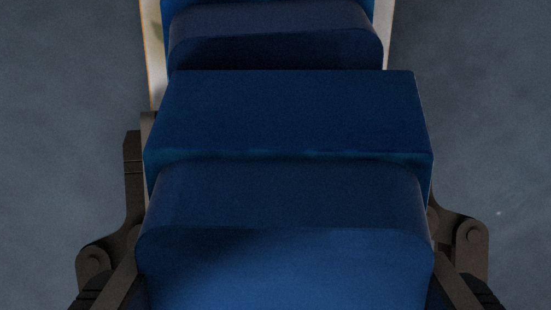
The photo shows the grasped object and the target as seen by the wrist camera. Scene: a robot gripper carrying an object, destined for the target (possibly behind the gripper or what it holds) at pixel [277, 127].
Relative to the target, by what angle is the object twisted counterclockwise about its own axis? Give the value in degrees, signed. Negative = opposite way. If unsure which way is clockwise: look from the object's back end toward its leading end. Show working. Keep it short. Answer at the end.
Across its leading end, its midline runs from [182, 167] to [404, 170]
Matched to the target, that would run from [182, 167] to [404, 171]
So it's rolled about 1° counterclockwise
=> 1
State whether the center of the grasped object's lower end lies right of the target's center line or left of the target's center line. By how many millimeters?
1.6 mm right
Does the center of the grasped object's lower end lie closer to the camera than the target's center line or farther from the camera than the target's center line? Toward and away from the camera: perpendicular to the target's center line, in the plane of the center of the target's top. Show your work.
Leading end at [292, 169], target at [277, 127]
Gap along the axis ≈ 7.3 mm
Pushed straight on, it lands at [289, 155]
Its miss has a component of 29.1 px farther from the camera
Scale that way ≈ 2.85 px/mm
Offset = 29.1 / 2.85 = 10.2 mm
=> Farther
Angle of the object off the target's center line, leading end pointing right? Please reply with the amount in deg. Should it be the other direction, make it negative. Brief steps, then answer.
Leading end at [292, 169]
50 mm back along its center line: [286, 299]
If it were straight, that would be at [320, 296]
The difference has a component of 34.3 px left
At about 4.42 px/mm, that's 34.3 / 4.42 = 7.8 mm
Its back end leans asin(7.8 / 50) = 9° that way, so its leading end points right
=> 9
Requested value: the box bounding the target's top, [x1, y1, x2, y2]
[163, 25, 387, 215]
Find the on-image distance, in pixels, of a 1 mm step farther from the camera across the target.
2.9
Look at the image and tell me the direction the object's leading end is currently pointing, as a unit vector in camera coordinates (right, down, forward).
[0.05, -0.57, 0.82]
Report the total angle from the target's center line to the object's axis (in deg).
9
